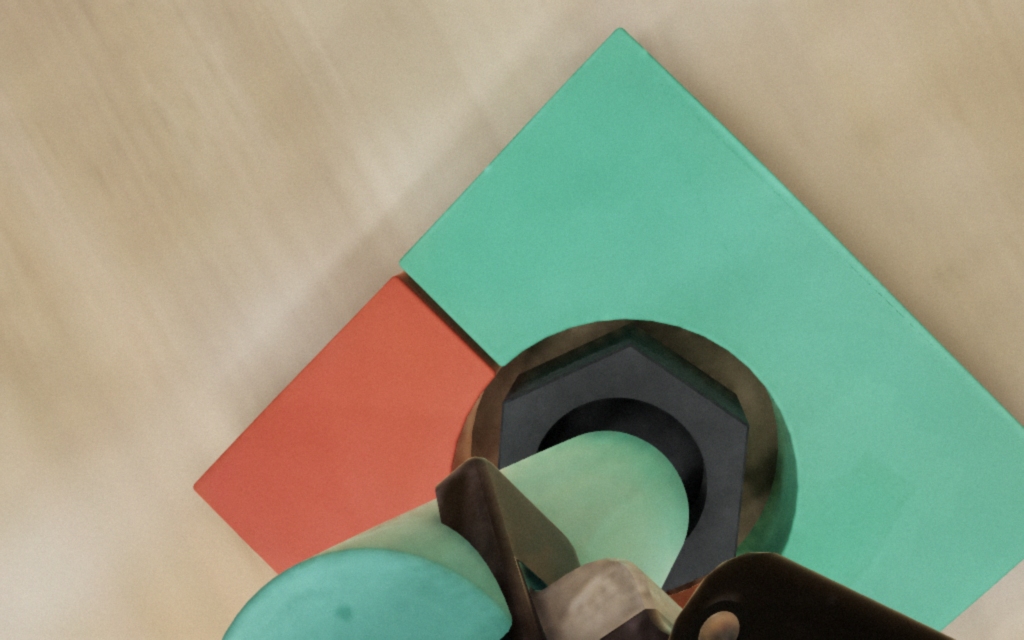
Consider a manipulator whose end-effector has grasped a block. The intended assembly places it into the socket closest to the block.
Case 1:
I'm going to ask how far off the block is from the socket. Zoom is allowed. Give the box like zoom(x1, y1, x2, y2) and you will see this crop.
zoom(470, 270, 840, 640)
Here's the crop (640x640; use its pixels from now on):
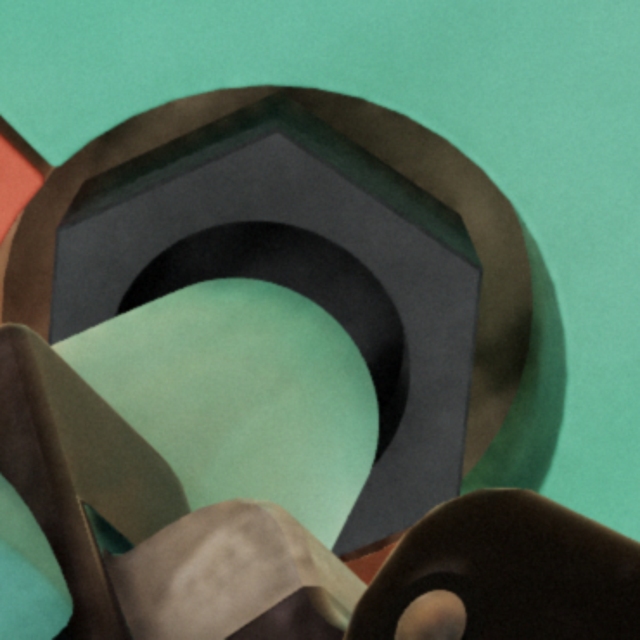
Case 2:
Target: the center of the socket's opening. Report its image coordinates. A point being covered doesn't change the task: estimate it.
(257, 368)
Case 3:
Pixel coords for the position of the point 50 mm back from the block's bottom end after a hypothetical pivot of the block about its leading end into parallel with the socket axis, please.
(227, 552)
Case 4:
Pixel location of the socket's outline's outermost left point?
(106, 354)
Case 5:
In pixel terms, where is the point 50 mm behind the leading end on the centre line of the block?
(168, 482)
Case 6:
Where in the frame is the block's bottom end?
(239, 415)
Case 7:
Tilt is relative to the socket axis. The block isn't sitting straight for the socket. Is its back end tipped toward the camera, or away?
Toward
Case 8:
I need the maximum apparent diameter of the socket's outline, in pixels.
305 px
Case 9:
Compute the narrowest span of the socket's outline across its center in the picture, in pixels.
290 px
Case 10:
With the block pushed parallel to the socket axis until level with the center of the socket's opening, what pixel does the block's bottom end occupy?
(241, 401)
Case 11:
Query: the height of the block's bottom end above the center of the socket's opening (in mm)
6.3 mm
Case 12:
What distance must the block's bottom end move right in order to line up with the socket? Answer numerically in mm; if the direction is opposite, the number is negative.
1.8
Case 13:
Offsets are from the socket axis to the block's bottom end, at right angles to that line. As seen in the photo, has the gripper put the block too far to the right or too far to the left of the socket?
It has put it too far to the left.
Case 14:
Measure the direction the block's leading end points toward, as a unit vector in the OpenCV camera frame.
[0.24, 0.02, 0.97]
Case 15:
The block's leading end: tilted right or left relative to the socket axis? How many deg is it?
Right, 8°
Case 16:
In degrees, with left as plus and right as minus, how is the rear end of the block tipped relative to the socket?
+8°
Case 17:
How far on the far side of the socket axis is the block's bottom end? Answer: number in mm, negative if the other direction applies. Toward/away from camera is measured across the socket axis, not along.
4.9
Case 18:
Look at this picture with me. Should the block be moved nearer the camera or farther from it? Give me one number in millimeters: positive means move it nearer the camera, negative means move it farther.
+4.9 mm
